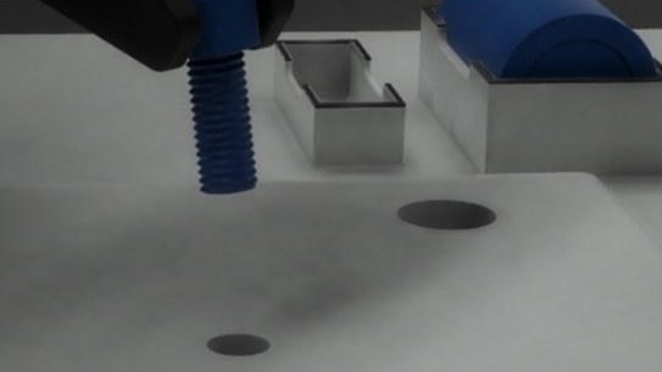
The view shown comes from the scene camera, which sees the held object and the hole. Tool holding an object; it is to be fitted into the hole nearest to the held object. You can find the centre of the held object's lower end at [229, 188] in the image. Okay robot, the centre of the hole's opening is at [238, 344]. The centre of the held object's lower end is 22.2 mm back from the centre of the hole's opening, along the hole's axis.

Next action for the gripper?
Swing the object's upper end 7° to the right and 5° toward the viewer, pivoting on its leading end. Shift the object 0.18 cm to the right and 0.39 cm toward the viewer. Then push it straight in.
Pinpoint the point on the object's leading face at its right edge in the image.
[258, 185]
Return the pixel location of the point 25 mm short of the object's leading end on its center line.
[210, 15]
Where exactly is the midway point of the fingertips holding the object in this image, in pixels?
[233, 44]
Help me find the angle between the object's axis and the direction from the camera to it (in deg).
78°
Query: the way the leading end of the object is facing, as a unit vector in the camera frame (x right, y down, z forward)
[0.08, 0.97, 0.24]
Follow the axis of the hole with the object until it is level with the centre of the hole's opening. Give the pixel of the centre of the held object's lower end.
[226, 334]
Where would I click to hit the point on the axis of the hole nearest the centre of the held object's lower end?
[241, 196]
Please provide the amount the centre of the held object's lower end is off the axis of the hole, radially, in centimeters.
0.43 cm
